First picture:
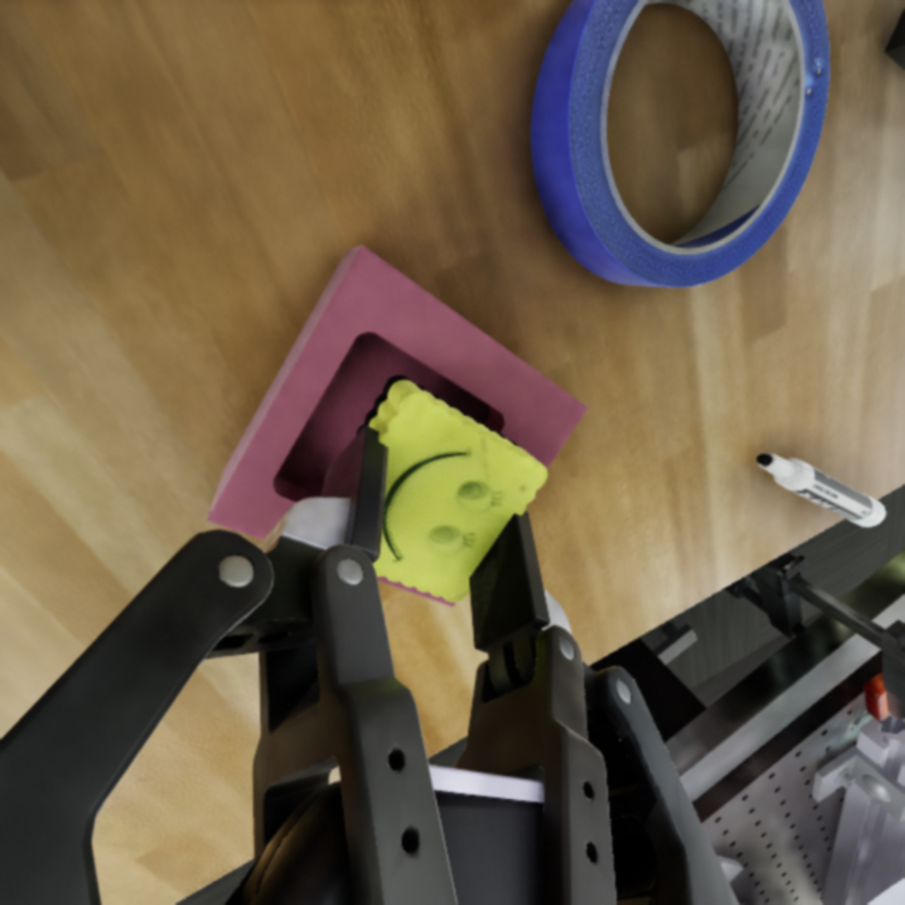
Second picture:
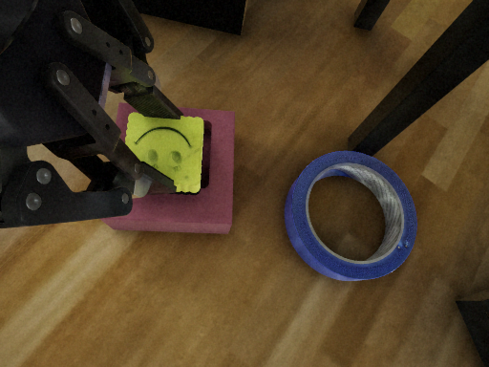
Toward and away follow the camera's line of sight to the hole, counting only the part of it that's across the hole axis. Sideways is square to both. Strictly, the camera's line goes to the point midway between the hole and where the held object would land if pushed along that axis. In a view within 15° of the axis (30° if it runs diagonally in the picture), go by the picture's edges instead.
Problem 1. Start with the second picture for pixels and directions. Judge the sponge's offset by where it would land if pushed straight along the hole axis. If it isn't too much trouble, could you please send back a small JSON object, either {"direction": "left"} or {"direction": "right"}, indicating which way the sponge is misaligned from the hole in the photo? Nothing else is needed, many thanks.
{"direction": "left"}

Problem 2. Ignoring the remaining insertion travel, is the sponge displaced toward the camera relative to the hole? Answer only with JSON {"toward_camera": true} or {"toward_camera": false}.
{"toward_camera": true}

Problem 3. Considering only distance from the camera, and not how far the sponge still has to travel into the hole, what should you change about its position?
Move it farther from the camera
